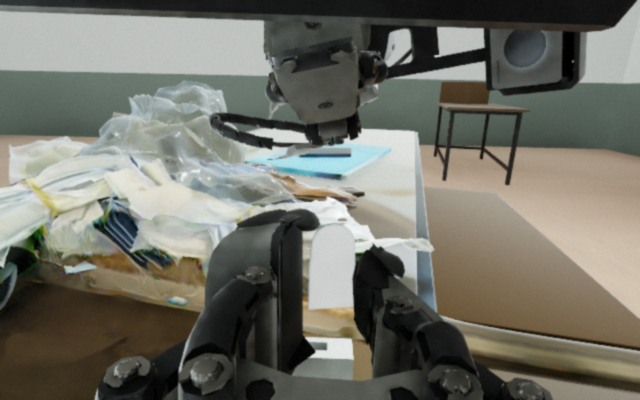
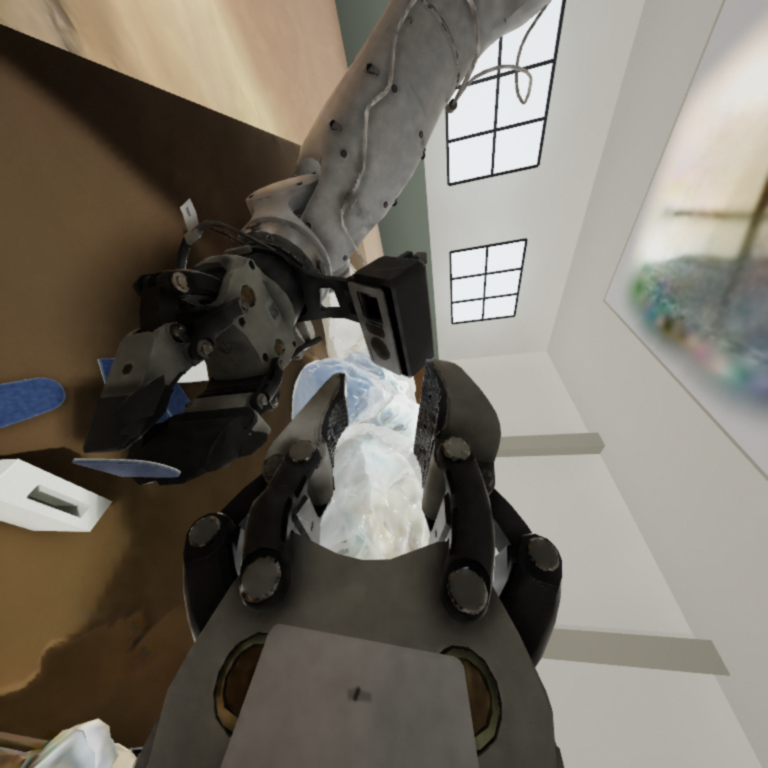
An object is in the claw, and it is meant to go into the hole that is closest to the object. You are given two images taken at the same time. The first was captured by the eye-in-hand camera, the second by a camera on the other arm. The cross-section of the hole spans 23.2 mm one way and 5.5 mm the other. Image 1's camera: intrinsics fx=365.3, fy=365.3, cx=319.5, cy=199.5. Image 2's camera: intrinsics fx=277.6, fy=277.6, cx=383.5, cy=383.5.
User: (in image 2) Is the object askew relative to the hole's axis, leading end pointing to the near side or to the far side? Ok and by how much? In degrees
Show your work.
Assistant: If it were straight, the object would be seen about 34° from end-on
It's seen about 32° from end-on
Its tail end leans 34 - 32 = 2° to the near side, so its leading end points to the far side
Final answer: 2 deg to the far side
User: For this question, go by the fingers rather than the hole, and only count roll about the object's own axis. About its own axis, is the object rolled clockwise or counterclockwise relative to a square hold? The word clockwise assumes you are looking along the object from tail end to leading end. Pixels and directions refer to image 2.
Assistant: counterclockwise
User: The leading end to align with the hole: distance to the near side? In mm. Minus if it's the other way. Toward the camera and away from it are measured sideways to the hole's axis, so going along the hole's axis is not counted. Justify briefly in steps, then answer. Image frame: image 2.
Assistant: Image 2: leading end at (99, 468), hole at (60, 502)
Image 1: leading end at (330, 307), hole at (302, 345)
Let g be the gap along the axis, d the offset away from image 2's camera, and s the offset downward in image 2
s ≈ -13.3 mm
In image 2 it looks 6.7 mm out along the axis: 0.52 g + 0.85 d + 0.06 s = 6.7
In image 1 it looks 14.7 mm out along the axis: 0.78 g - 0.23 d + 0.58 s = 14.7
Solving: g = 26.5 mm, d = -7.4 mm
Final answer: -7.4
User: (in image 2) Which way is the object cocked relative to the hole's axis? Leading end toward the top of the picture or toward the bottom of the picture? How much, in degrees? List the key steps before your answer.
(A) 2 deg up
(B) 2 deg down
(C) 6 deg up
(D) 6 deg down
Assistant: Leading end at (99, 468)
30 mm back along its center line: (157, 469)
If it were straight, that would be at (159, 466)
The difference has a component of 3.3 px toward the bottom of the picture
At about 2.77 px/mm, that's 3.3 / 2.77 = 1.2 mm
Its tail end leans asin(1.2 / 30) = 2° that way, so its leading end points toward the top of the picture
Final answer: A
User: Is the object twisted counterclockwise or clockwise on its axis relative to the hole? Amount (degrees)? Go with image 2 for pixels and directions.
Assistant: 11 deg counterclockwise
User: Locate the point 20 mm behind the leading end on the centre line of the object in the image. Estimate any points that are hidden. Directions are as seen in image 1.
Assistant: (332, 263)
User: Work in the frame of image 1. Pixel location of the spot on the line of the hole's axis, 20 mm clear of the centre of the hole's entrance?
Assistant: (302, 308)
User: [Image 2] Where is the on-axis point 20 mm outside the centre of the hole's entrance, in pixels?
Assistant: (96, 501)
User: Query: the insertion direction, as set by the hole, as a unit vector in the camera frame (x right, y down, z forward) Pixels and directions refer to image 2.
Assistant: [-0.98, 0.08, 0.19]
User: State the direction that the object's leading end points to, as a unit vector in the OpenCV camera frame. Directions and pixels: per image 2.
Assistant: [-0.97, 0.05, 0.22]
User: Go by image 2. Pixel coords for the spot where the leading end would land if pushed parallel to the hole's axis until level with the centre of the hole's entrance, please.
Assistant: (49, 469)
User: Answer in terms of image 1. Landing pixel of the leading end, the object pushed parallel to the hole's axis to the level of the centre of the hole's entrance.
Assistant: (329, 360)
